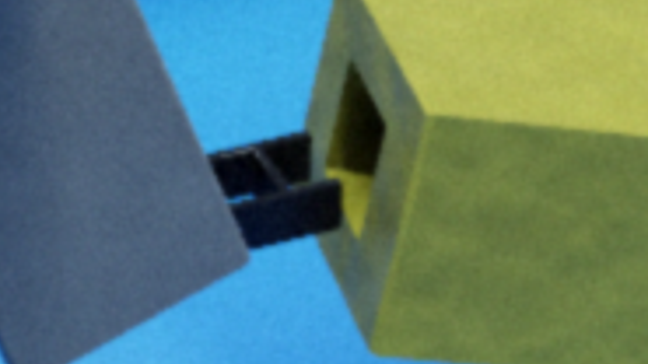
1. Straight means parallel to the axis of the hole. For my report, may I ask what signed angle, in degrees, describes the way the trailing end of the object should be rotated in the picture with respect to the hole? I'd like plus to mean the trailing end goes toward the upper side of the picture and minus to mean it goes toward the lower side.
+18°

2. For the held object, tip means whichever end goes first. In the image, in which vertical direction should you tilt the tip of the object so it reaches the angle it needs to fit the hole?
Down

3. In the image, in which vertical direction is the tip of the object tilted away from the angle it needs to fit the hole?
Up

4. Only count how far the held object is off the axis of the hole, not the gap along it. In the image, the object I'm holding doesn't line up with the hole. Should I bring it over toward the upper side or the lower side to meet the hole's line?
upper

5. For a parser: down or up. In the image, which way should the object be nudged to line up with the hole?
up

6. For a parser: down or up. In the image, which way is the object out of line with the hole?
down
